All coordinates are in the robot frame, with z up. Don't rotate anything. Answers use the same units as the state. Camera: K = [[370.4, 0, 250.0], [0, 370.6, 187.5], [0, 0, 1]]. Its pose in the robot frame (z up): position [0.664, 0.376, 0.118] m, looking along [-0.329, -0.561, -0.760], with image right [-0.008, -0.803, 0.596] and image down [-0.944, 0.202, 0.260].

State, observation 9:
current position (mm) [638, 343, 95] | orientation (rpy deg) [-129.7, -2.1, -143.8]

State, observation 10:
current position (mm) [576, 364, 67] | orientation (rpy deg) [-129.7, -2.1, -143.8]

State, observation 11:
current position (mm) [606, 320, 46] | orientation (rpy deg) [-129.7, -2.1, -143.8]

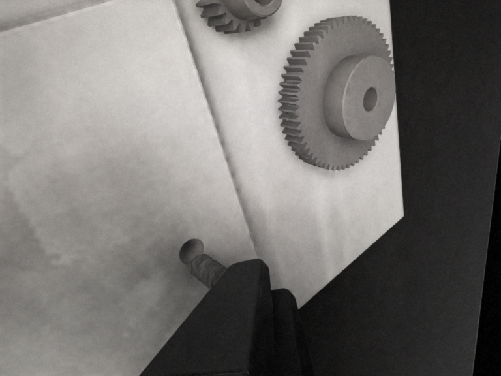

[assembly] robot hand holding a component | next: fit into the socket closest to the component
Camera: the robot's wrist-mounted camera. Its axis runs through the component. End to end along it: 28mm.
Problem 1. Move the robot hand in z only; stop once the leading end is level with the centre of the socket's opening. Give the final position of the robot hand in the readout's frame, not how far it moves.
[606, 320, 43]

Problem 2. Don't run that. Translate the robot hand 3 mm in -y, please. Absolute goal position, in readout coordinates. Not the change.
[606, 317, 46]
